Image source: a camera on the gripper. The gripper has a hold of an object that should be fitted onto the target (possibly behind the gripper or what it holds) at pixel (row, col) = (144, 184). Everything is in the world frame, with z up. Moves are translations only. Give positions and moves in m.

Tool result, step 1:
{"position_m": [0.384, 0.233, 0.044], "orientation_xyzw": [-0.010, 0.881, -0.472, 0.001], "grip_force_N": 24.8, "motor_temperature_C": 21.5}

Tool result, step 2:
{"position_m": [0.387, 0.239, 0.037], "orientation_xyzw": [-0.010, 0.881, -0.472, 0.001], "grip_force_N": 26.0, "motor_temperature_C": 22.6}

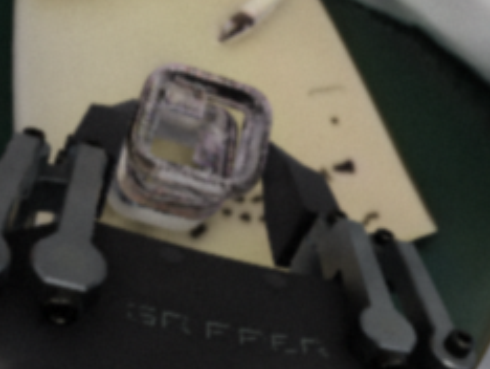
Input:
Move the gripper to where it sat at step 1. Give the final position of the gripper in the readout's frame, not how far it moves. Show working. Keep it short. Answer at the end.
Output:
Now at [0.387, 0.239, 0.037]
Move by [-0.003, -0.006, 0.007]
x: 0.387 - 0.003 = 0.384
y: 0.239 - 0.006 = 0.233
z: 0.037 + 0.007 = 0.044
Final answer: [0.384, 0.233, 0.044]

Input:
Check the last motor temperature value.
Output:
22.6 C

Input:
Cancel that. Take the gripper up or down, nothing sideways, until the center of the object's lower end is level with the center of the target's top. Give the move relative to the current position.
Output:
[0.000, 0.000, -0.009]
